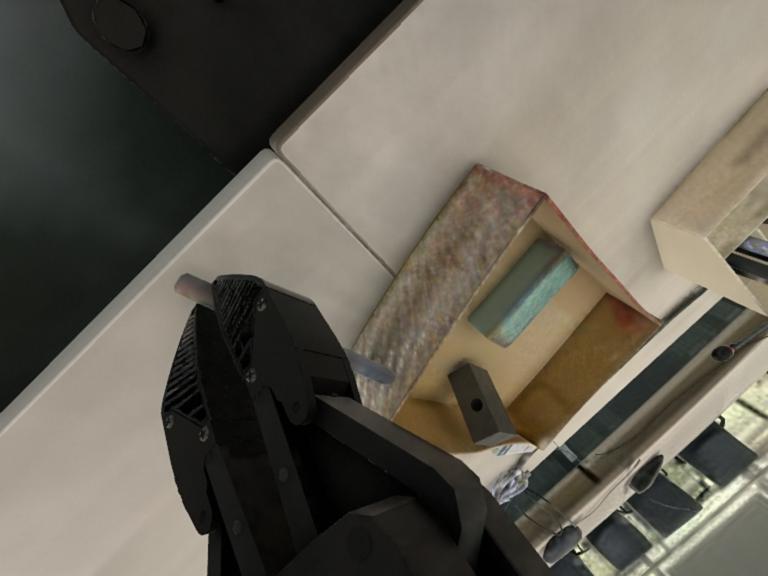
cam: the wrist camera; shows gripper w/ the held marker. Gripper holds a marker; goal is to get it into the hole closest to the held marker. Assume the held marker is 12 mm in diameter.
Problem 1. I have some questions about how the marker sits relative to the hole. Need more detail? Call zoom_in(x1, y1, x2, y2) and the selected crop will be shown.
zoom_in(310, 290, 510, 490)
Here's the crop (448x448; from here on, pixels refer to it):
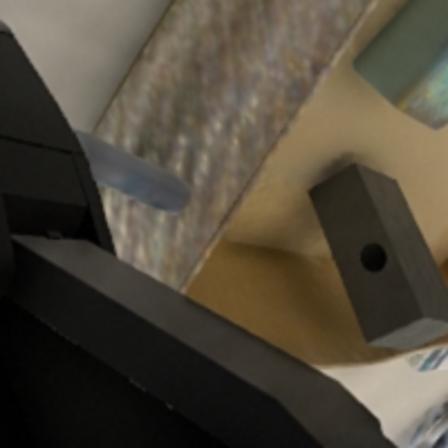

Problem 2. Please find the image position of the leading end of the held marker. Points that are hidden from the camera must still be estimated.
[180, 198]

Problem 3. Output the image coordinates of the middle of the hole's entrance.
[373, 257]

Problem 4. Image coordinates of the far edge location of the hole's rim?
[360, 253]

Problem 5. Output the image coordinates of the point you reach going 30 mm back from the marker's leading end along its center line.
[112, 167]

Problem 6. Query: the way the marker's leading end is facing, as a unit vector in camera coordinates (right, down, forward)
[0.68, 0.46, 0.57]

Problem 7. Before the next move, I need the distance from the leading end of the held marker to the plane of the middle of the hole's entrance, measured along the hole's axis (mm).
142.1 mm

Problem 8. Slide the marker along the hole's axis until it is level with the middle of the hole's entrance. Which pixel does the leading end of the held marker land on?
[388, 257]

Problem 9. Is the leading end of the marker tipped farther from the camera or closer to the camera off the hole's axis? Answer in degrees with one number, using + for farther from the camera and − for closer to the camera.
-4

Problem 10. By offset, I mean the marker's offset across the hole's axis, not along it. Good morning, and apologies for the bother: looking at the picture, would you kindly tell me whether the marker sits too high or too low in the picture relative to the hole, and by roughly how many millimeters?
Too high, by 1.9 mm

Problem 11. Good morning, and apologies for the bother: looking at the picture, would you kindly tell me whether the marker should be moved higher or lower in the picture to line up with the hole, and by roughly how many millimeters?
Lower, by 1.9 mm

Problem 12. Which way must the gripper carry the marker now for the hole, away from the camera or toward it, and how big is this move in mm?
Away from the camera, 7.1 mm.

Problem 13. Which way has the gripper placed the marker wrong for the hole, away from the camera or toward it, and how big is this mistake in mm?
Toward the camera, 7.1 mm.
